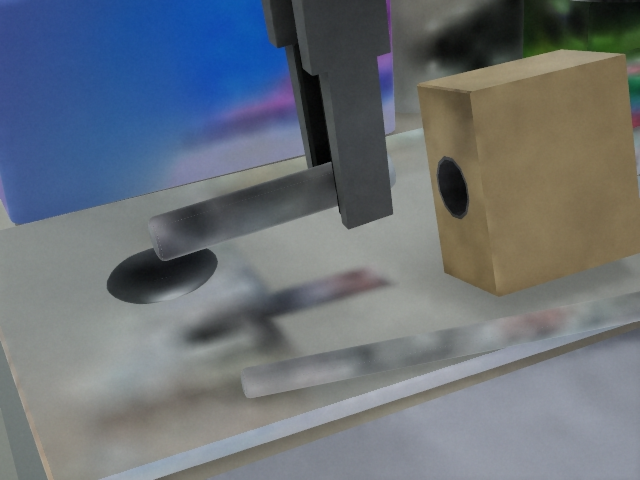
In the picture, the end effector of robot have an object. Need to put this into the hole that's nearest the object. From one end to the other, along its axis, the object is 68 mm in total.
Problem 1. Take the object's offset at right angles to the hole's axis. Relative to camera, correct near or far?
Far
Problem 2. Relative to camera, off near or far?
Near
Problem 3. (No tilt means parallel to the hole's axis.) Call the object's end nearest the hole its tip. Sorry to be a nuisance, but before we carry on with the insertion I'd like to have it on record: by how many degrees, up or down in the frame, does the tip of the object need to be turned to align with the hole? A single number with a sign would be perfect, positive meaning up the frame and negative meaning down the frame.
-3°
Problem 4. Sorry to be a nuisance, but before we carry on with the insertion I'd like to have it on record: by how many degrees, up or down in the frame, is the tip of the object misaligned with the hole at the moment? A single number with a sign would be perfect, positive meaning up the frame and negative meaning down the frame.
+3°
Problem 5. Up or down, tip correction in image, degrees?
Down 3°
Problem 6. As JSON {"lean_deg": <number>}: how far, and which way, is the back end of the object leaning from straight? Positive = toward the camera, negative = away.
{"lean_deg": -3}
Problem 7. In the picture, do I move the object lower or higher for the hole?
Move it lower in the picture.
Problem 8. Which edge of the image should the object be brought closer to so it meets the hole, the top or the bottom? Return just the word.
bottom
